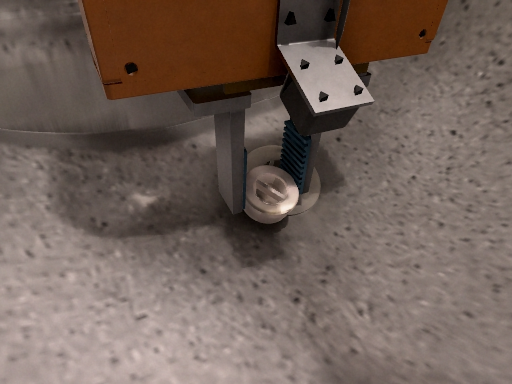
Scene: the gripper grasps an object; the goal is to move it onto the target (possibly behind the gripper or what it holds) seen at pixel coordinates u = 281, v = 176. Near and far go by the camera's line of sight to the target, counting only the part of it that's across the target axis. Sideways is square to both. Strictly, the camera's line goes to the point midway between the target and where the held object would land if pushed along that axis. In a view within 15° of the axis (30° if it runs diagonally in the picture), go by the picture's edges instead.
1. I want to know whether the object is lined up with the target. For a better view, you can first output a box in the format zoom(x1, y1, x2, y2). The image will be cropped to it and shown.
zoom(150, 80, 360, 290)
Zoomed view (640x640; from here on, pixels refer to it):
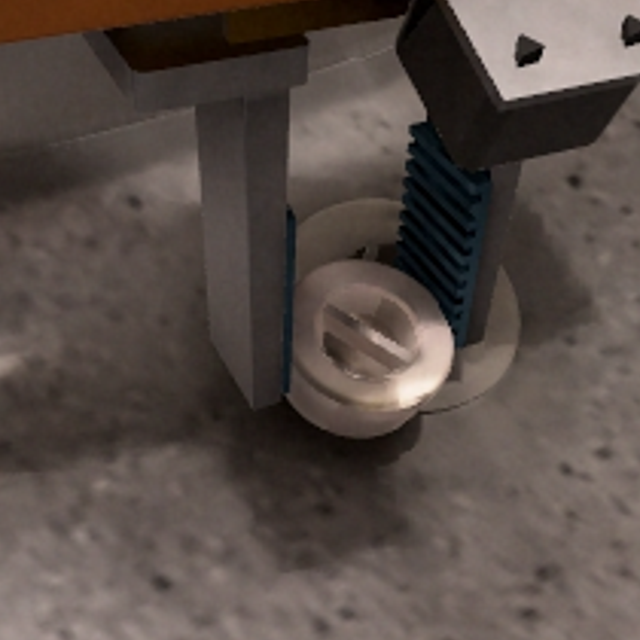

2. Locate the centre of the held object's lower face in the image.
[350, 371]

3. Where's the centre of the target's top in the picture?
[400, 293]

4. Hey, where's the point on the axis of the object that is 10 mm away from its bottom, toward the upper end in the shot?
[361, 347]

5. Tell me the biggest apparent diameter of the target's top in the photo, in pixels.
240

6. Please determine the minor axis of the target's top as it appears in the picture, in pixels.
187

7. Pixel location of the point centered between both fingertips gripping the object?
[347, 337]

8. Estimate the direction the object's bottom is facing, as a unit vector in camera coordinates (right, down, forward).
[-0.20, 0.51, 0.84]

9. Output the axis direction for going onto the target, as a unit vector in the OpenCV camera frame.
[-0.20, 0.53, 0.83]

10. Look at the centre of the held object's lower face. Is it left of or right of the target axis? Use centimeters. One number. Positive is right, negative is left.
-0.3

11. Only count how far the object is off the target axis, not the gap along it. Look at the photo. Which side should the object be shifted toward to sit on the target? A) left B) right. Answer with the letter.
B

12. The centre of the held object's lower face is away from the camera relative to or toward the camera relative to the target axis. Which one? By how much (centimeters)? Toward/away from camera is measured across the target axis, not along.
2.6 cm toward

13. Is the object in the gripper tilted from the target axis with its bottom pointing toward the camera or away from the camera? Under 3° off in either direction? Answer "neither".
neither
